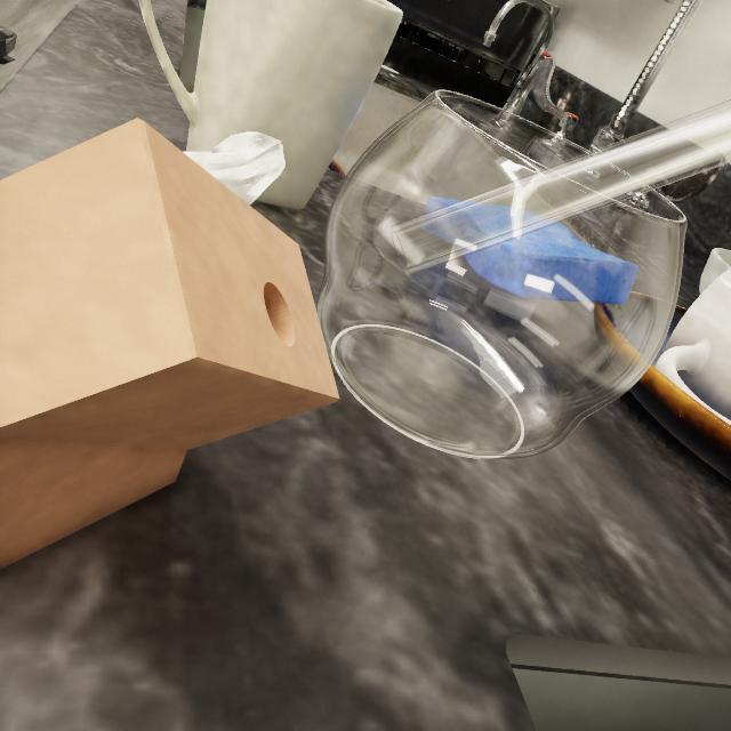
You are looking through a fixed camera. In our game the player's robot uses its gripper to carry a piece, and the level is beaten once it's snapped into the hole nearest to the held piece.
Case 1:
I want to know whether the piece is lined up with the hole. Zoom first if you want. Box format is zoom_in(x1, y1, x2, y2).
zoom_in(150, 80, 580, 510)
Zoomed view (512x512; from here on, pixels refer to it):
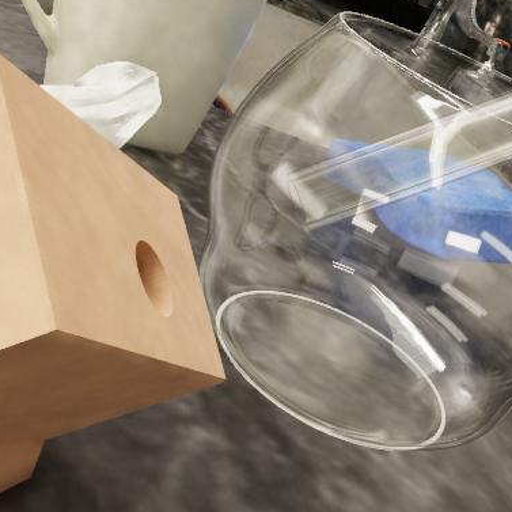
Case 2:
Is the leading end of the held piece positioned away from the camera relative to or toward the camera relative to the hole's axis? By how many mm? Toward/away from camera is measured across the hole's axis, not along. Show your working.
Leading end at [296, 203], hole at [154, 278]
Gap along the axis ≈ 27.7 mm
Pushed straight in, it lands at [145, 259]
Its miss has a component of 1.8 px toward the camera
Scale that way ≈ 1.85 px/mm
Offset = 1.8 / 1.85 = 1.0 mm
So: Toward, 1.0 mm
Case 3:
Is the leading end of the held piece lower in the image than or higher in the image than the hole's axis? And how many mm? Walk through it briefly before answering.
Leading end at [296, 203], hole at [154, 278]
Gap along the axis ≈ 27.7 mm
Pushed straight in, it lands at [145, 259]
Its miss has a component of 21.1 px up in the image
Scale that way ≈ 5.86 px/mm
Offset = 21.1 / 5.86 = 3.6 mm
So: Higher, 3.6 mm
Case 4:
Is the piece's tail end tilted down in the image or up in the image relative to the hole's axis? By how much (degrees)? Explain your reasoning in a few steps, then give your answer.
Leading end at [296, 203]
30 mm back along its center line: [477, 138]
If it were straight, that would be at [477, 137]
The difference has a component of 1.0 px down in the image
At about 6.49 px/mm, that's 1.0 / 6.49 = 0.2 mm
Its tail end leans asin(0.2 / 30) = 0° that way
So: 0 degrees
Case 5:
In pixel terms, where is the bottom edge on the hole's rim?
[169, 316]
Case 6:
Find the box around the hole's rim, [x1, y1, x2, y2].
[135, 240, 172, 317]
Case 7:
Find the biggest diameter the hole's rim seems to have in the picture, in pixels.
81 px
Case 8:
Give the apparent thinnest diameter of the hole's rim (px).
26 px
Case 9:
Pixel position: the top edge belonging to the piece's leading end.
[286, 174]
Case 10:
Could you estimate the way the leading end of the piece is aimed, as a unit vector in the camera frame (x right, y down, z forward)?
[-0.92, 0.30, 0.23]
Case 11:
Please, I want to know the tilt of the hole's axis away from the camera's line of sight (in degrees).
72 degrees
